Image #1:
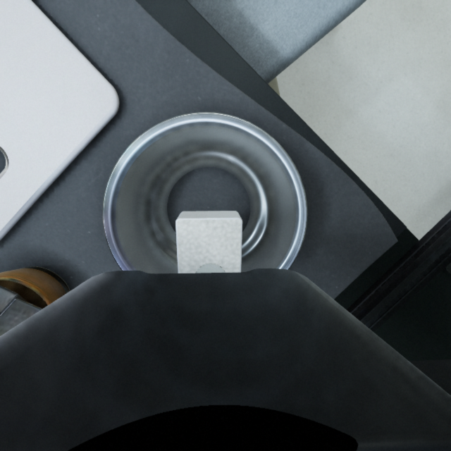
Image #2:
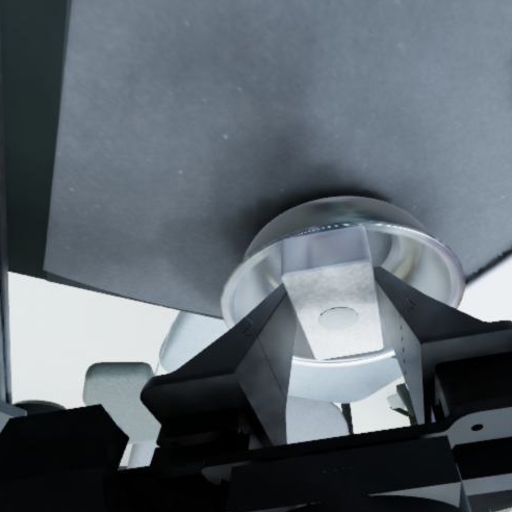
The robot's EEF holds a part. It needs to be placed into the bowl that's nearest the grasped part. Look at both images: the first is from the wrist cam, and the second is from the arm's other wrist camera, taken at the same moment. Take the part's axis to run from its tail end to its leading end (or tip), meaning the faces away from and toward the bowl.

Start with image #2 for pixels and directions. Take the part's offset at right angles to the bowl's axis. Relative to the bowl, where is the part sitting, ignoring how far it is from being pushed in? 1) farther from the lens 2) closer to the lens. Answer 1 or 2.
2

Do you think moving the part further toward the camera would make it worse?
Yes

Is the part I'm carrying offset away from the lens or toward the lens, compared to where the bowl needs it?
It's offset toward the lens.

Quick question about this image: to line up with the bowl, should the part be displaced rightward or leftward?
It should be displaced rightward.
